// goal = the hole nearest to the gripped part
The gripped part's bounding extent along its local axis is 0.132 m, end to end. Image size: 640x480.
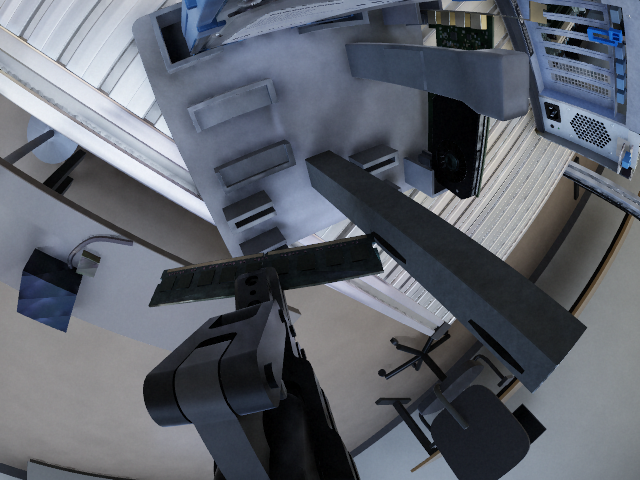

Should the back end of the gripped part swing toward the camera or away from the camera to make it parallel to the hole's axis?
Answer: Toward

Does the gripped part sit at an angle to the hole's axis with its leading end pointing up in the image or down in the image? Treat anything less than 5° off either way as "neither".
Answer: Down

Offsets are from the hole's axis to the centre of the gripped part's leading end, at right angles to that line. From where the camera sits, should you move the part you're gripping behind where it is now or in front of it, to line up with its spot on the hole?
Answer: Behind

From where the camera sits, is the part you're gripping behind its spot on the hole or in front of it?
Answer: In front
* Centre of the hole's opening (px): [387, 245]
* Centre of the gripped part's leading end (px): [378, 251]
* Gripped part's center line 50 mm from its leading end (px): [284, 268]
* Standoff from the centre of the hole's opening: 8 mm
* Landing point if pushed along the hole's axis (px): [390, 245]
